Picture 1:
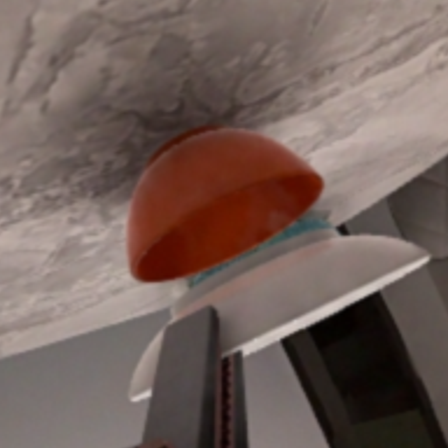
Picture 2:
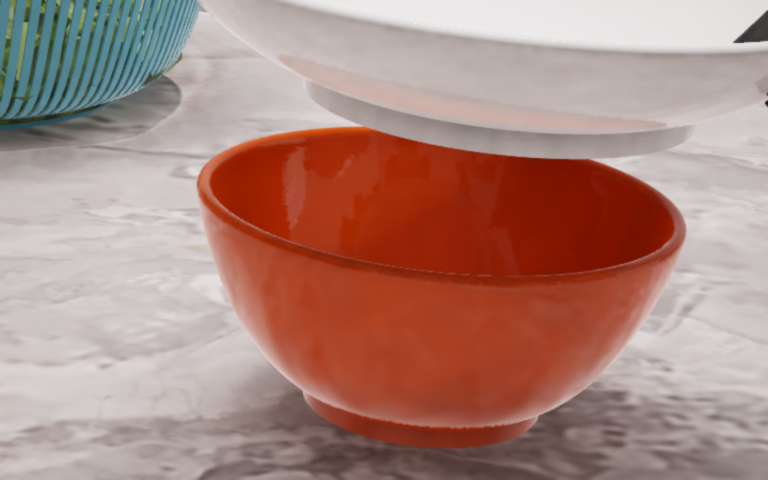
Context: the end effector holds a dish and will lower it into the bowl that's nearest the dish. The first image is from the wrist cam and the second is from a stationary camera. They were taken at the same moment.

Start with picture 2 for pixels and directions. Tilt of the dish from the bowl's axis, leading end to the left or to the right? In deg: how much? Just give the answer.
0°
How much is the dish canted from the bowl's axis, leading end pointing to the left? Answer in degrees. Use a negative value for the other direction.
0
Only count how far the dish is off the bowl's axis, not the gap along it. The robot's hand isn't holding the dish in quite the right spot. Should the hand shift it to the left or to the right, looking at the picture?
It should shift it to the left.
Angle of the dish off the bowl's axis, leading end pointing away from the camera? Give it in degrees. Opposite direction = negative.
0
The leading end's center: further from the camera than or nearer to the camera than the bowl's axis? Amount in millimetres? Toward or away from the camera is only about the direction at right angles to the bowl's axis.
18.9 mm nearer
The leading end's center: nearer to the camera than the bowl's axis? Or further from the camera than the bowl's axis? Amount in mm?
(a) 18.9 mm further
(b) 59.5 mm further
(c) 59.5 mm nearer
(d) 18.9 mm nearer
d
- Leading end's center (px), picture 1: (254, 273)
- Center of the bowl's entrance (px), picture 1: (230, 234)
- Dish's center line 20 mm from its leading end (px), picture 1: (272, 311)
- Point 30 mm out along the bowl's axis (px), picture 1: (255, 283)
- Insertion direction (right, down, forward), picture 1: [-0.41, -0.89, 0.19]
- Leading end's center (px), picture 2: (499, 101)
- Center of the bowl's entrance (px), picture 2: (442, 194)
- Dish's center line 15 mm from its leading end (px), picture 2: (507, 35)
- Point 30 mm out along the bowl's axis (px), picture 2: (455, 70)
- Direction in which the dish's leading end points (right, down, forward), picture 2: [-0.10, 0.94, 0.32]
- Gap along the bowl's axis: 28.7 mm
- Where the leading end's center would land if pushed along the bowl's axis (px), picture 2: (485, 223)
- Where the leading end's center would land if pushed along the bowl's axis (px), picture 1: (228, 222)
